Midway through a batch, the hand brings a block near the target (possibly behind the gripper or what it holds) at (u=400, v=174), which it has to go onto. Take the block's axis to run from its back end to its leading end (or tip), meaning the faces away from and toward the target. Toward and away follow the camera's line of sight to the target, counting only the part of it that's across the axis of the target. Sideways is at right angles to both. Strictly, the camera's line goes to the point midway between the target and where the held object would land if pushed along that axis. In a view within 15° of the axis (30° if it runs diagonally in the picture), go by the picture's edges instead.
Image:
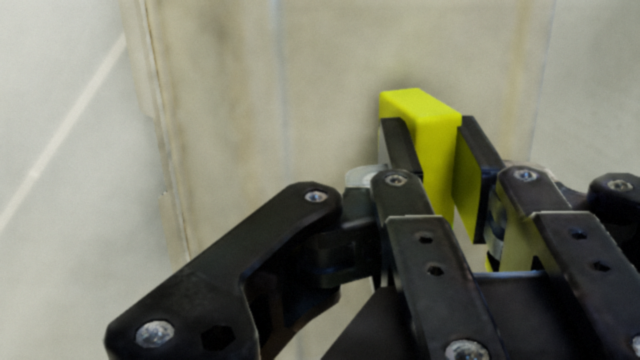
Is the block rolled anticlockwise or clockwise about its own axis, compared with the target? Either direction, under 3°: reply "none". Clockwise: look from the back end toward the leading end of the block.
none
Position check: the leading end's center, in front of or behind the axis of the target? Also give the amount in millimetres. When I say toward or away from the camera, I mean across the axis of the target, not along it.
In front, 6 mm
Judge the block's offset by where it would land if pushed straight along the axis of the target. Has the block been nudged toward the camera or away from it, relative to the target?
Toward it
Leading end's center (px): [395, 172]
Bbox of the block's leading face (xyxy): [375, 86, 418, 249]
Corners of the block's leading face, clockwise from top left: [377, 91], [418, 86], [411, 242], [375, 249]
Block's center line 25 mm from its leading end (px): [428, 204]
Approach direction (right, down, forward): [-0.29, -0.46, 0.84]
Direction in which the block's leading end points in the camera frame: [-0.28, -0.40, 0.87]
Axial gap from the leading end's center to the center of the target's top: 5 mm
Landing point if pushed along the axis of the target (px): [389, 165]
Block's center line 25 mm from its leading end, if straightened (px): [429, 209]
